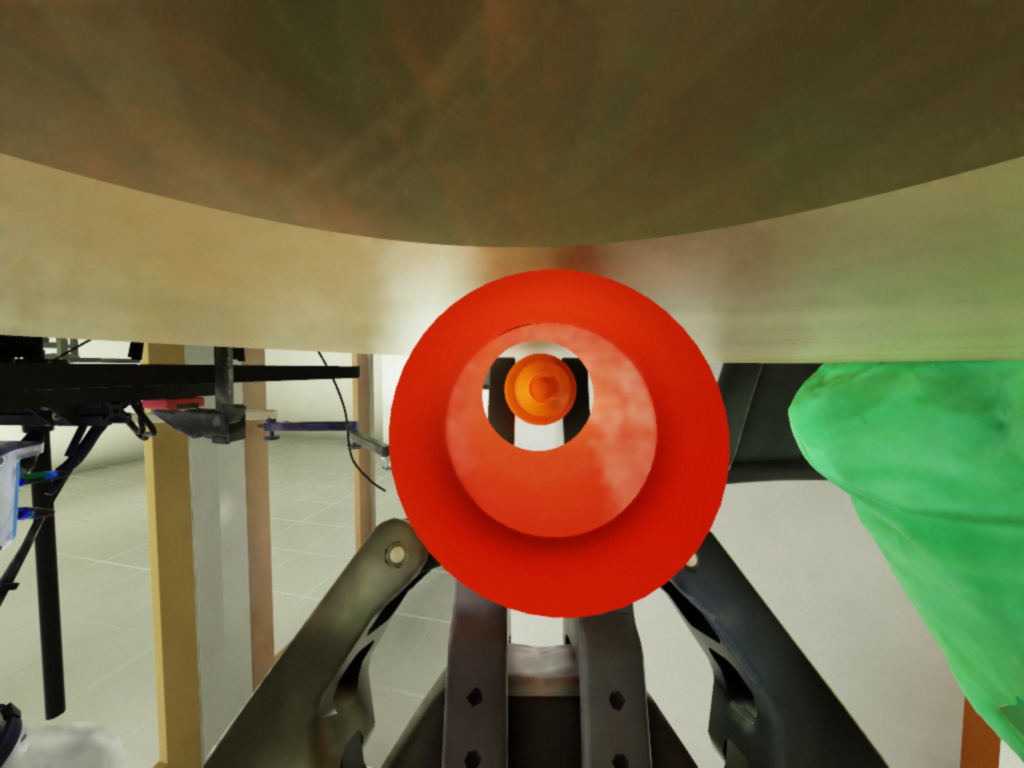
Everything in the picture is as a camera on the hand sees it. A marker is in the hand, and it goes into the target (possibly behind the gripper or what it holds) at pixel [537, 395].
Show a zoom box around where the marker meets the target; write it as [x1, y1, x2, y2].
[390, 240, 680, 530]
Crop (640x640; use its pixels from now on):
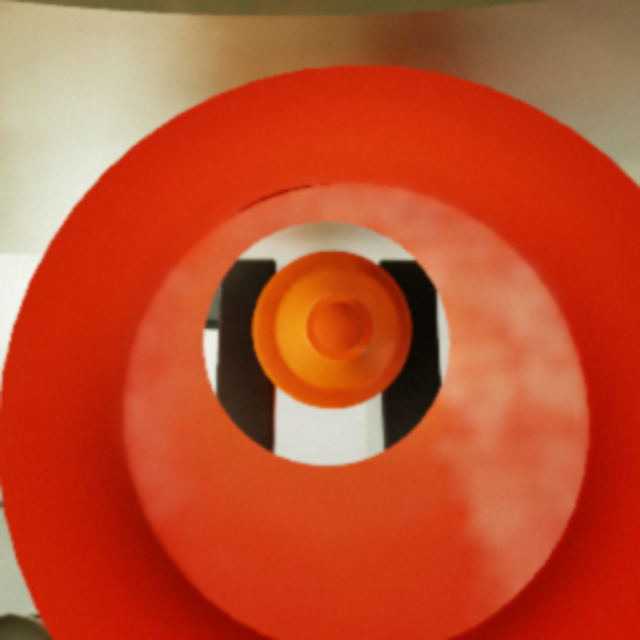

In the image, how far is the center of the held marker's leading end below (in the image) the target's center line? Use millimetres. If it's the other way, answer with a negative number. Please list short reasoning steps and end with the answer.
Leading end at (342, 325), target at (325, 343)
Gap along the axis ≈ 25.0 mm
Pushed straight in, it lands at (367, 350)
Its miss has a component of 6.7 px toward the bottom of the picture
Scale that way ≈ 19.92 px/mm
Offset = 6.7 / 19.92 = 0.3 mm
Answer: +0.3

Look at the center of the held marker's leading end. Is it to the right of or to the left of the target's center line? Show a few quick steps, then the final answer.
Leading end at (342, 325), target at (325, 343)
Gap along the axis ≈ 25.0 mm
Pushed straight in, it lands at (367, 350)
Its miss has a component of 41.6 px to the right
Scale that way ≈ 20.04 px/mm
Offset = 41.6 / 20.04 = 2.1 mm
Answer: right

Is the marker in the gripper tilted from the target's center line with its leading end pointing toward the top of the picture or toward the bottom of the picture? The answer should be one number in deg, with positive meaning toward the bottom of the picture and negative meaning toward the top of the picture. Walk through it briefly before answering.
Leading end at (342, 325)
50 mm back along its center line: (321, 333)
If it were straight, that would be at (326, 308)
The difference has a component of 24.3 px toward the bottom of the picture
At about 6.75 px/mm, that's 24.3 / 6.75 = 3.6 mm
Its tail end leans asin(3.6 / 50) = 4° that way, so its leading end points toward the top of the picture
Answer: -4

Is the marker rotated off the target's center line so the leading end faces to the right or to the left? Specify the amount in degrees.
right, 1 deg

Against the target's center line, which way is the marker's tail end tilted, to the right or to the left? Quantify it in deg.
left, 1 deg
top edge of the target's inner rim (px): (325, 220)
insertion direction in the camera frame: [-0.05, 0.04, -1.00]
